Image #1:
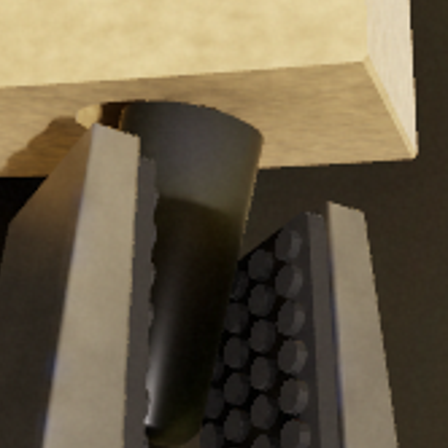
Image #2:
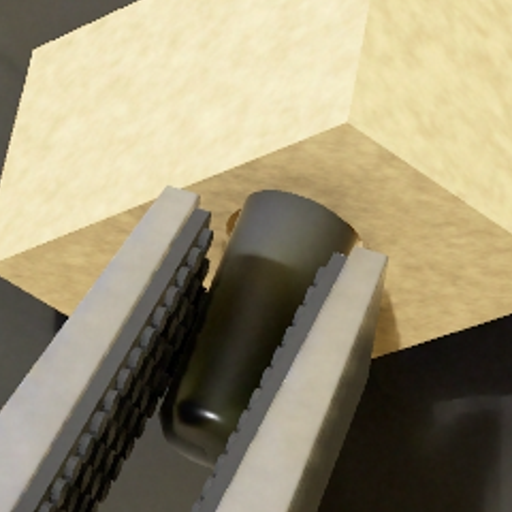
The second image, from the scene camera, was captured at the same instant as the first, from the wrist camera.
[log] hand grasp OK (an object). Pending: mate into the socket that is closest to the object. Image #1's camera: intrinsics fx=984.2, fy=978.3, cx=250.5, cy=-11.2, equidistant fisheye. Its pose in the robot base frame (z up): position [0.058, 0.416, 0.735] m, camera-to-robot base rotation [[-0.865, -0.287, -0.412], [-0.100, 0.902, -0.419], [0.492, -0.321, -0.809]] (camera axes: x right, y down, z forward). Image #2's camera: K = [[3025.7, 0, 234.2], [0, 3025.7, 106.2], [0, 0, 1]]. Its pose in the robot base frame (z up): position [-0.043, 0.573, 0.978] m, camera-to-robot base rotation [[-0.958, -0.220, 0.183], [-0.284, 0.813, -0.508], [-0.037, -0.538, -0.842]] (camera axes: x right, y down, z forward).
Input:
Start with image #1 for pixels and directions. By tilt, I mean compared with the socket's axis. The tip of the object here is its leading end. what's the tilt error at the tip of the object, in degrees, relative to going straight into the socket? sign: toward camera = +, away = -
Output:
-4°
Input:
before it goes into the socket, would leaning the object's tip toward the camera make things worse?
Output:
no
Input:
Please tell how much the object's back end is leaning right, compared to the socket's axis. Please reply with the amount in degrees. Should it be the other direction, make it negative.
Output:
-11
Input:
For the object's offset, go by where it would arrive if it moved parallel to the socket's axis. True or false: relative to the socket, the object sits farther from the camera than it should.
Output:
False
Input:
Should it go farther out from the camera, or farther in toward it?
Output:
Farther out from the camera, 6.3 mm.
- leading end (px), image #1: x=193, y=127
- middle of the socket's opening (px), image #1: x=154, y=121
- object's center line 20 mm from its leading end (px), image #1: x=153, y=309
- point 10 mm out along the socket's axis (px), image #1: x=152, y=207
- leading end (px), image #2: x=299, y=224
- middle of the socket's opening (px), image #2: x=294, y=238
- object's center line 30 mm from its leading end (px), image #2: x=214, y=424
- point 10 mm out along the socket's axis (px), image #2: x=281, y=304
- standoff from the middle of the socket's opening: 2.1 mm
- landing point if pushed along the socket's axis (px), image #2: x=302, y=210
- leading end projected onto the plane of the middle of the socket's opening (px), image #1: x=193, y=108
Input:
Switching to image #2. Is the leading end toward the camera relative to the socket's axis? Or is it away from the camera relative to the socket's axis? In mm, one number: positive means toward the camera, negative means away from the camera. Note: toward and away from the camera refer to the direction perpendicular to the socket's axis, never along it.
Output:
7.5
